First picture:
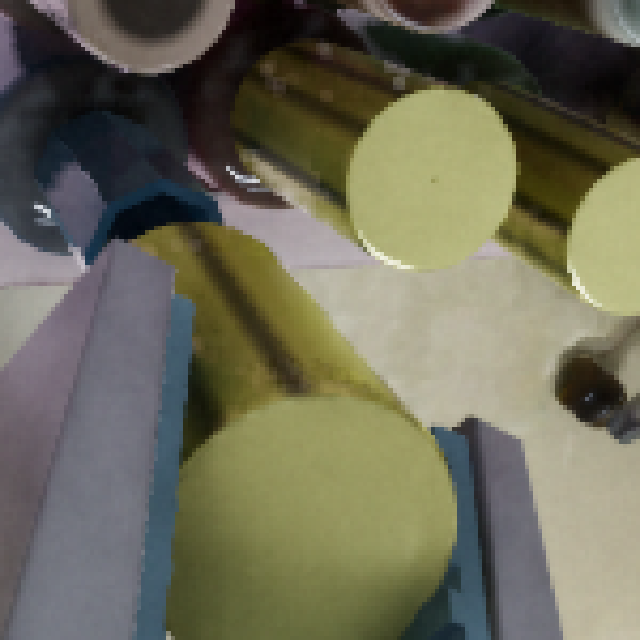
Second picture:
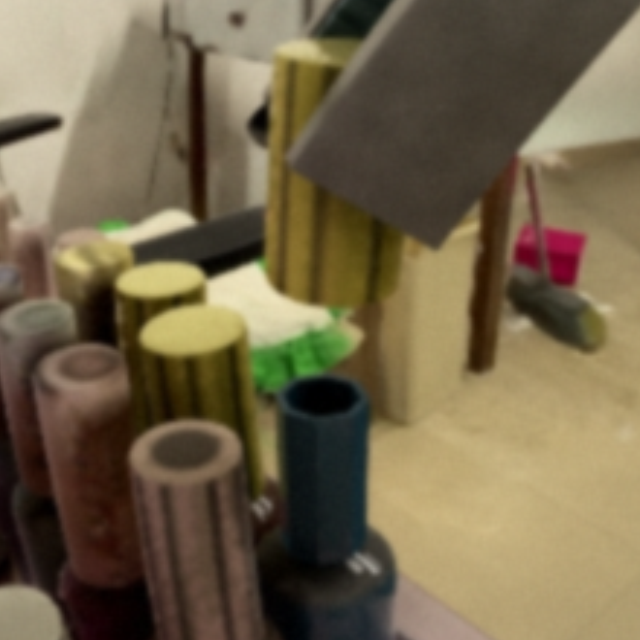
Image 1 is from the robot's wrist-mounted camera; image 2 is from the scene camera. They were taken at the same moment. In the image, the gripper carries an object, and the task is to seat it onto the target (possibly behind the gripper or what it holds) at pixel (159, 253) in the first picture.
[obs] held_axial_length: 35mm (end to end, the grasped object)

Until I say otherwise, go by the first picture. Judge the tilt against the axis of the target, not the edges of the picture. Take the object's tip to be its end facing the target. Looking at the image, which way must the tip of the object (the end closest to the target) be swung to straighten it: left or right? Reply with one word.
left
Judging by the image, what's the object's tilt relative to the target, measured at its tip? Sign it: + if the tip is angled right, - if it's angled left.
3°
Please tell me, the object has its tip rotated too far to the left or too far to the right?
Too far to the right.
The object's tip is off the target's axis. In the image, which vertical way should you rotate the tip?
Up
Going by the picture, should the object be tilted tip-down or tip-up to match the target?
tip-up
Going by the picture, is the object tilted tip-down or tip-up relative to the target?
tip-down
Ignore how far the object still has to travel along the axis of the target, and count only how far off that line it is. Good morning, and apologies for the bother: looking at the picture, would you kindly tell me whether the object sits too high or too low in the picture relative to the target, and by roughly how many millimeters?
Too high, by 1 mm
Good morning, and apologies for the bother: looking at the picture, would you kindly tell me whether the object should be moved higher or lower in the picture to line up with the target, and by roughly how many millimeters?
Lower, by 1 mm
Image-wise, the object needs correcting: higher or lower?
Lower
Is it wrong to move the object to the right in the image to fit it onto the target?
No
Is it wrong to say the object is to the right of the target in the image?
Yes
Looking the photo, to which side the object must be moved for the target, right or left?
Right
